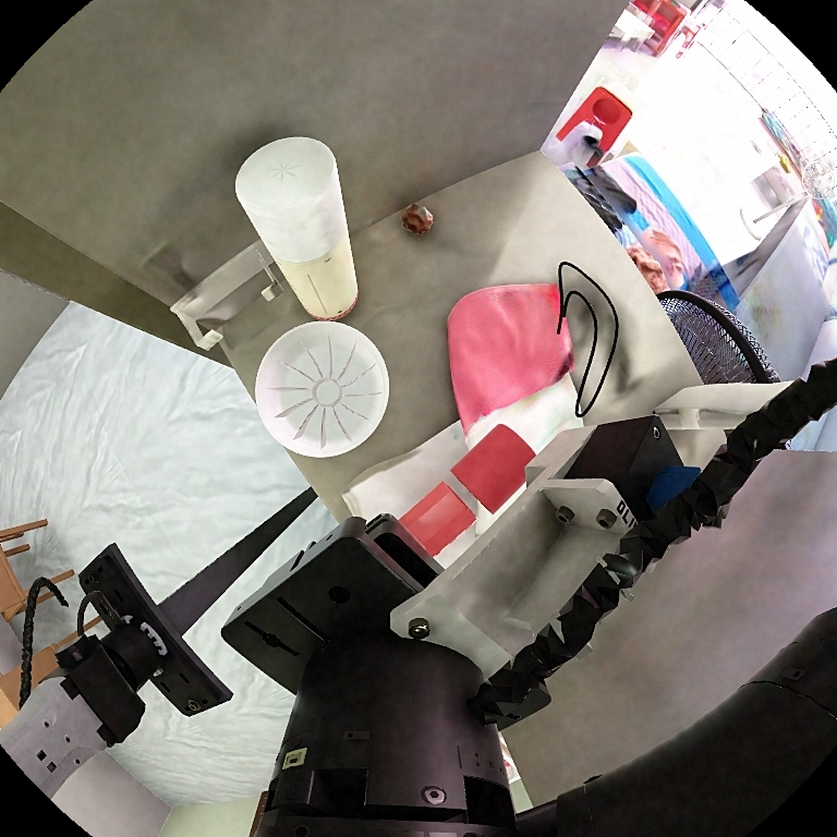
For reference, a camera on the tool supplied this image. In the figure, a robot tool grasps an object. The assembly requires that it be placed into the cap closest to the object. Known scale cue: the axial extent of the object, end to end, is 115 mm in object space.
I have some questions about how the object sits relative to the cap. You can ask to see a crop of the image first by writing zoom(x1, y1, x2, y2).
zoom(400, 450, 520, 570)
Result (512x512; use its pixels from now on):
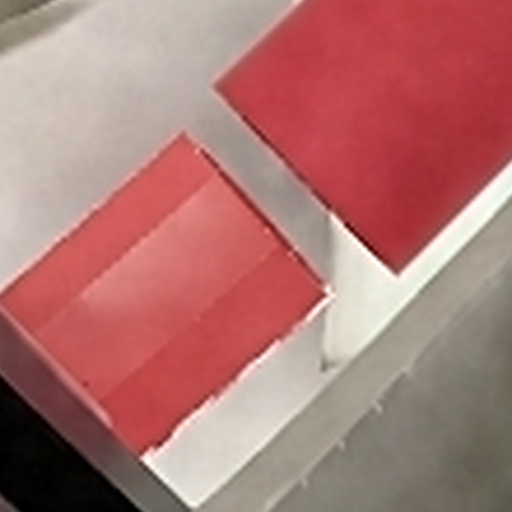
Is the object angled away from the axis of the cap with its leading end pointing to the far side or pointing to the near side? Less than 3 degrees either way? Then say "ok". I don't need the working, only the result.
ok
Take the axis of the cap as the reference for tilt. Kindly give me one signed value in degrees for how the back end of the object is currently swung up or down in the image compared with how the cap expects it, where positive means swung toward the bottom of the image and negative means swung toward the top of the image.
-2°
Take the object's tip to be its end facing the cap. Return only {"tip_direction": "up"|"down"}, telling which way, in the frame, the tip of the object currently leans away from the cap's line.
{"tip_direction": "down"}
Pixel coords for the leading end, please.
(260, 215)
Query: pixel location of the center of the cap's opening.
(303, 181)
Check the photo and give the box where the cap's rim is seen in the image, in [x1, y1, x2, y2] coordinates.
[216, 89, 391, 271]
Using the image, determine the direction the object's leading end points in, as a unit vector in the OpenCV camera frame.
[0.74, -0.67, 0.02]
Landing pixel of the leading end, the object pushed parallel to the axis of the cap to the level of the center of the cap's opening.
(300, 177)
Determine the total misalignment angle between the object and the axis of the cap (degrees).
2 degrees
